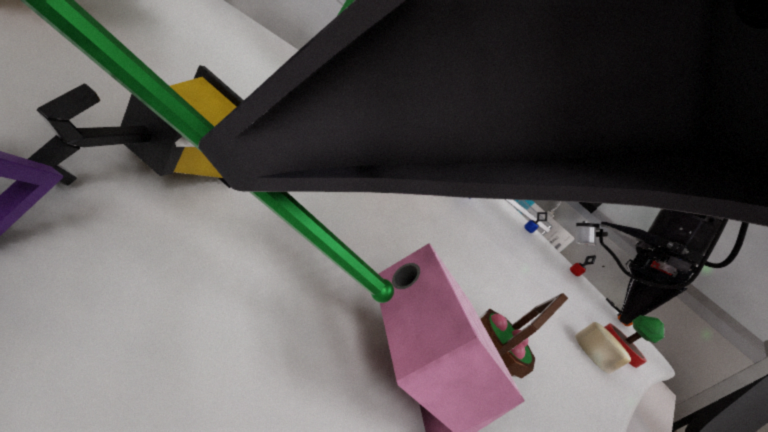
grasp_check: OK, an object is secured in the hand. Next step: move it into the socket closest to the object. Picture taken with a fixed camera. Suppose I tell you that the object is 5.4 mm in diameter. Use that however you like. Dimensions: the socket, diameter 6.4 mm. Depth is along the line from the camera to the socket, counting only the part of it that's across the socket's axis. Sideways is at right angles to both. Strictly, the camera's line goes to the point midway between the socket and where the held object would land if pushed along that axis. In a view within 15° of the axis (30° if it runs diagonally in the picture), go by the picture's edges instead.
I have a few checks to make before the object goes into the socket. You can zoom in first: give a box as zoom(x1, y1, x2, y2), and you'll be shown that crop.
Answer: zoom(300, 210, 490, 400)
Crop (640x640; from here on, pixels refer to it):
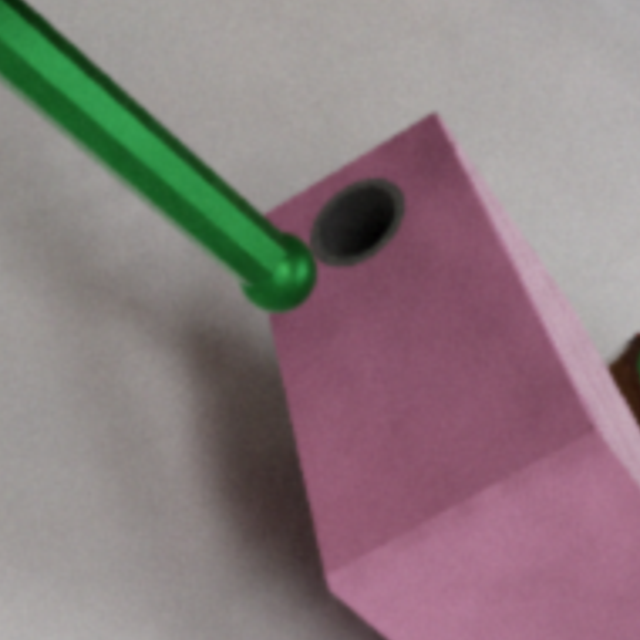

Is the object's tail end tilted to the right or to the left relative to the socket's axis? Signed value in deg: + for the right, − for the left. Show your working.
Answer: Leading end at [300, 292]
20 mm back along its center line: [100, 118]
If it were straight, that would be at [126, 102]
The difference has a component of 31.4 px to the left
At about 17.16 px/mm, that's 31.4 / 17.16 = 1.8 mm
Its tail end leans asin(1.8 / 20) = 5° that way, so its leading end points to the right
=> -5

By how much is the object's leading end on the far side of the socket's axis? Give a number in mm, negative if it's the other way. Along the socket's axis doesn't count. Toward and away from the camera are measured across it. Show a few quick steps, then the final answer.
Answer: Leading end at [300, 292], socket at [356, 221]
Gap along the axis ≈ 3.0 mm
Pushed straight in, it lands at [322, 316]
Its miss has a component of 47.8 px nearer to the camera
Scale that way ≈ 9.56 px/mm
Offset = 47.8 / 9.56 = 5.0 mm
=> -5.0
